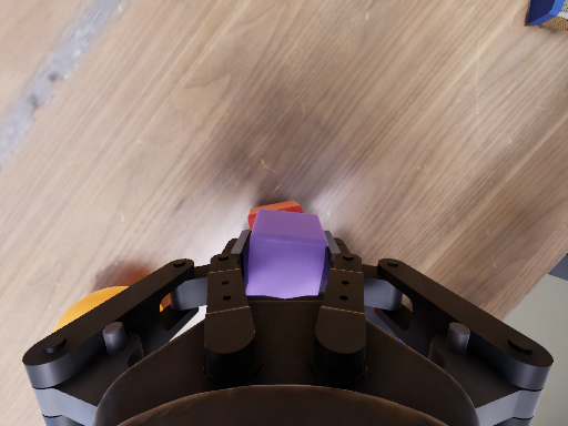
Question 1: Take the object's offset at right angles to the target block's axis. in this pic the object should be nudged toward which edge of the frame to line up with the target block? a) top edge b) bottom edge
b
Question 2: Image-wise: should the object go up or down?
Down
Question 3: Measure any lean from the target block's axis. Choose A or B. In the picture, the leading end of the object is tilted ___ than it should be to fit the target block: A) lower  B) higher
B
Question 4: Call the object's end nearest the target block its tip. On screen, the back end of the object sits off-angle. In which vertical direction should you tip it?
Up
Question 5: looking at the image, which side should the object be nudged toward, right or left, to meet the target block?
left
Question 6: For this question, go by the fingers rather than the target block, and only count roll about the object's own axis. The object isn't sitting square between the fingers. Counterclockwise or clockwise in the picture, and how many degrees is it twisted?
Clockwise, 7°
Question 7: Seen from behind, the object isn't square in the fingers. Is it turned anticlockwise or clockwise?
clockwise
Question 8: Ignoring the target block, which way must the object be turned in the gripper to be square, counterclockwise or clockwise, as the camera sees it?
It must be turned counterclockwise in the gripper.
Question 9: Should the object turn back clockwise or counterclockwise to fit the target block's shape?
counterclockwise
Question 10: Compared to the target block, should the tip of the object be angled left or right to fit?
Left.
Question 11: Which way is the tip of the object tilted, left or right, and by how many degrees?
Right, 5 degrees
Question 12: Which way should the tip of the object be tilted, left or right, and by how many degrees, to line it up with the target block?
Left, 5 degrees
